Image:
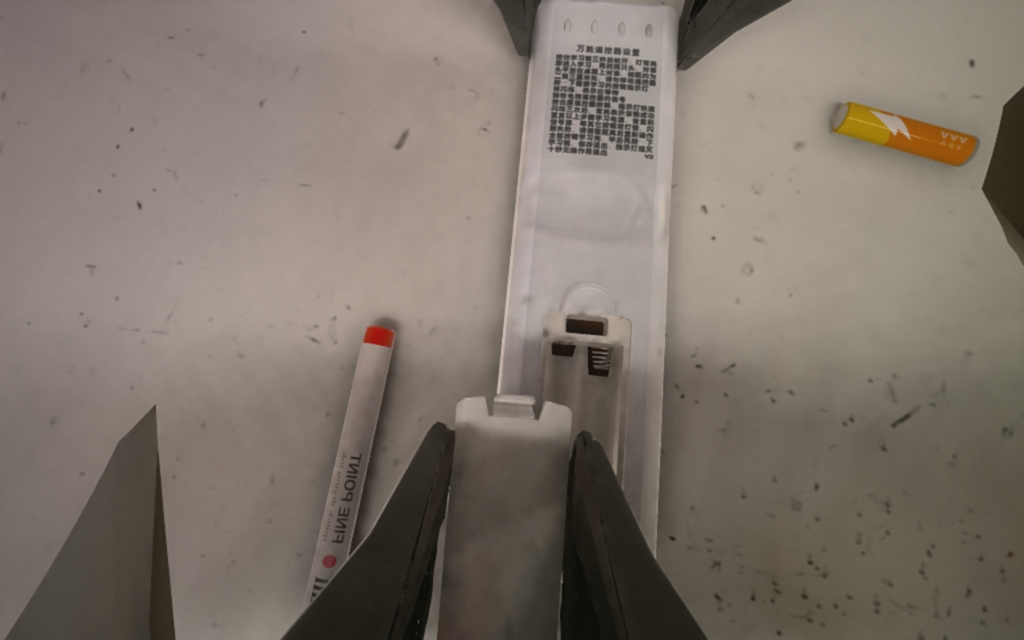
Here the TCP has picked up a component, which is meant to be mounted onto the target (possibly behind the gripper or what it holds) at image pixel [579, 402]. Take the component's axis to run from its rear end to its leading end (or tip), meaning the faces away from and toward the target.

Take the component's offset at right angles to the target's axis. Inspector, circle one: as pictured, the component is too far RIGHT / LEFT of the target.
Left

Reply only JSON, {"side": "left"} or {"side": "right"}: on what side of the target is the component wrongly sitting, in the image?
{"side": "left"}

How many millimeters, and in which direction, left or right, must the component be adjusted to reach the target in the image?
18.5 mm, right

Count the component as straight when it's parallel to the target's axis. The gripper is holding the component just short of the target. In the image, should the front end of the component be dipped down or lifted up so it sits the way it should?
down

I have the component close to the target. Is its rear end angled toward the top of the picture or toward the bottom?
Bottom

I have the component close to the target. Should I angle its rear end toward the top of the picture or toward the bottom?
Top

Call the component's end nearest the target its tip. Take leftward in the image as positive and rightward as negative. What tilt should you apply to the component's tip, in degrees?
-4°

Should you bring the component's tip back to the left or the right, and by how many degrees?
The right, 4°

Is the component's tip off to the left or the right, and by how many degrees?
The left, 4°
